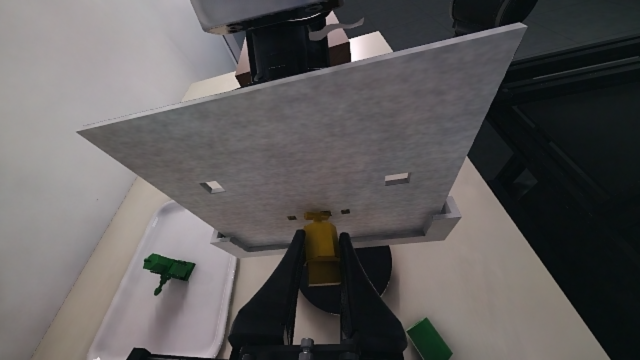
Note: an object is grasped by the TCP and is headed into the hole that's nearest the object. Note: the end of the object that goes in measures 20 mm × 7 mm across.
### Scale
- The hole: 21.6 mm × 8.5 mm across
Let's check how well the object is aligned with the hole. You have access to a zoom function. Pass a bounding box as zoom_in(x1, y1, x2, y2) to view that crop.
zoom_in(260, 160, 400, 300)
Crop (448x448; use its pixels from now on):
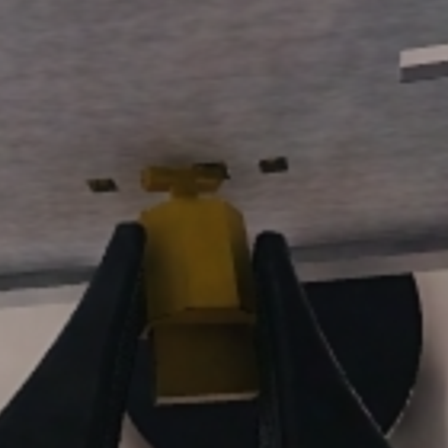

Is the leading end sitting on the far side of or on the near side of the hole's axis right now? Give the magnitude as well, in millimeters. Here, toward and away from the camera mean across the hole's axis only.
6 mm to the near side

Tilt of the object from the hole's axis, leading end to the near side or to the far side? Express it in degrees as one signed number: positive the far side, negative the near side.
0

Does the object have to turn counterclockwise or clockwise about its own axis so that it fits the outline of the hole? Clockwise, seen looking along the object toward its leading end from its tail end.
Counterclockwise

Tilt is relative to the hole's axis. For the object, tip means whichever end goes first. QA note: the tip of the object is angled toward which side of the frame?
Left

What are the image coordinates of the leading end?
[182, 172]

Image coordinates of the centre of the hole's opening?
[185, 175]

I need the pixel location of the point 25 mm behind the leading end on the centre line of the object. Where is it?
[192, 267]

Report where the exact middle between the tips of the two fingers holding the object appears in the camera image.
[198, 257]

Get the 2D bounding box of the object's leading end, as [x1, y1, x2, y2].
[140, 163, 223, 180]

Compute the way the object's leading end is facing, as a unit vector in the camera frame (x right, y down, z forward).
[-0.11, -0.77, 0.62]

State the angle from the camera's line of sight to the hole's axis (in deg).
61

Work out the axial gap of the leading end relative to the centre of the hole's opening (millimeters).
2

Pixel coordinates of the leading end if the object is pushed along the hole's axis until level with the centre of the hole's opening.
[182, 165]
